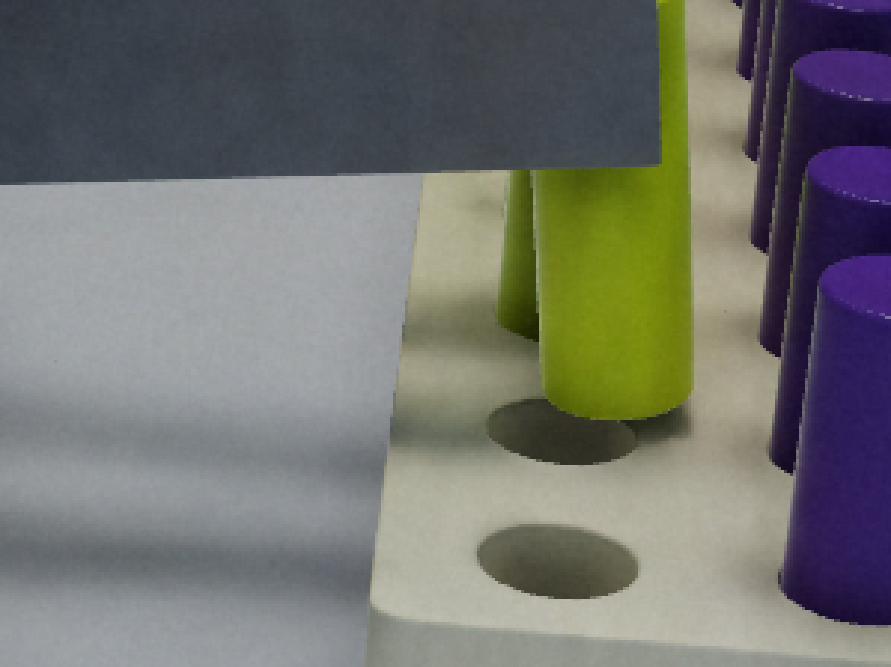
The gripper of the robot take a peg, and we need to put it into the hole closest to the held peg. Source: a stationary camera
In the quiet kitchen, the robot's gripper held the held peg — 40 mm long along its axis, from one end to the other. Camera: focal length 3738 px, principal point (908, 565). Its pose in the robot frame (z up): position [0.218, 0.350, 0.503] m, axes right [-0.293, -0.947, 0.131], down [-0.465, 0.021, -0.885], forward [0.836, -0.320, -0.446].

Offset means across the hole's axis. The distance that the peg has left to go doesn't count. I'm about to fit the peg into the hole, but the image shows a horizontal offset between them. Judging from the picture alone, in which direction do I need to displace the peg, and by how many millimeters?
Left, 4.9 mm.
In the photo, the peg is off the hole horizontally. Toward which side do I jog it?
The left side
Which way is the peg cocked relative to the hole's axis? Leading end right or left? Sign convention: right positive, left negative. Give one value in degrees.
7
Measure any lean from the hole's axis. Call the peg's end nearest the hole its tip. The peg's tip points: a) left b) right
b
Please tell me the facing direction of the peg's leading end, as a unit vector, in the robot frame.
[-0.02, -0.13, -0.99]
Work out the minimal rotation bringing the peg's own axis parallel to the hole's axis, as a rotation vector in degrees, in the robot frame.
[7, -1, 0]
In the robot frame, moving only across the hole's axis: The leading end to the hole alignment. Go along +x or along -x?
-x
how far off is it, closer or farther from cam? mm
farther, 5.3 mm
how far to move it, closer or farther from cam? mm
closer, 5.3 mm
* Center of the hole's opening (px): (562, 429)
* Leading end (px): (619, 389)
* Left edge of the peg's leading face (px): (542, 390)
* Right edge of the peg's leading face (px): (696, 389)
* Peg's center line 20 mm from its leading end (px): (612, 192)
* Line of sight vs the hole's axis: 65°
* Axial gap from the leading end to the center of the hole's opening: 2.3 mm
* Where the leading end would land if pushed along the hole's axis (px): (617, 411)
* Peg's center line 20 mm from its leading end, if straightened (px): (640, 192)
